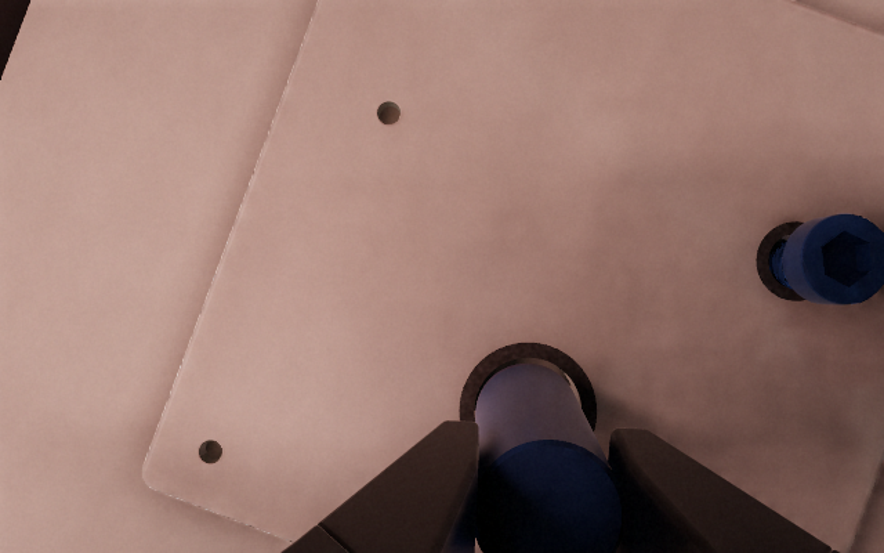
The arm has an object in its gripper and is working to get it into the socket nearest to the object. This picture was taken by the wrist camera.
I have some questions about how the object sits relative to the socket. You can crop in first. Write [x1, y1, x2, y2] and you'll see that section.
[420, 270, 640, 490]
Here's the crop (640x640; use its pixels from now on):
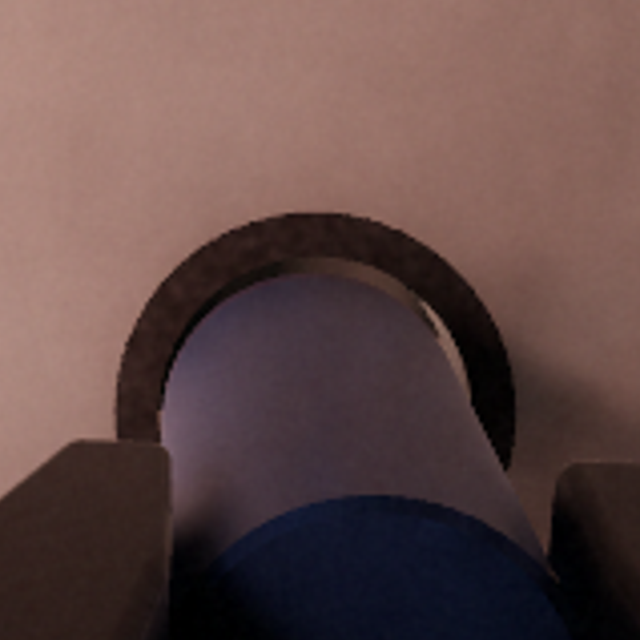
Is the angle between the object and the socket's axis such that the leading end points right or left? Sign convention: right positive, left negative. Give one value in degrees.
2
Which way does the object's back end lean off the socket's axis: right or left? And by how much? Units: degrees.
2 degrees left
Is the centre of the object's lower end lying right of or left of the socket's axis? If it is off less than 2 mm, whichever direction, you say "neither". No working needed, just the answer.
neither
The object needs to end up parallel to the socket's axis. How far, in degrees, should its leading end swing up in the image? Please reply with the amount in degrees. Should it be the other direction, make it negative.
-5
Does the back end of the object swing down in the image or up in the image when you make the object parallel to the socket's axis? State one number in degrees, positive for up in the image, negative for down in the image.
5
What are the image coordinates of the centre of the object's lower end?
[311, 418]
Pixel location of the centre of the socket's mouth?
[315, 412]
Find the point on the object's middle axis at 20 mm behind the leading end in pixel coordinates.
[333, 511]
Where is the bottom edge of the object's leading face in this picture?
[311, 565]
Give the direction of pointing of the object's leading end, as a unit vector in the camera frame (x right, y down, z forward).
[0.04, -0.07, 1.00]
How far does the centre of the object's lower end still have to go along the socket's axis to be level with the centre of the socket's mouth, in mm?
Hard to tell when looking along the axis: probably 0 to 10 mm. A side view would settle it.
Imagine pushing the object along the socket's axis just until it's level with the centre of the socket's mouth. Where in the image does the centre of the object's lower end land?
[306, 410]
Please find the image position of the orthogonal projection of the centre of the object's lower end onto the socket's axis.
[320, 420]
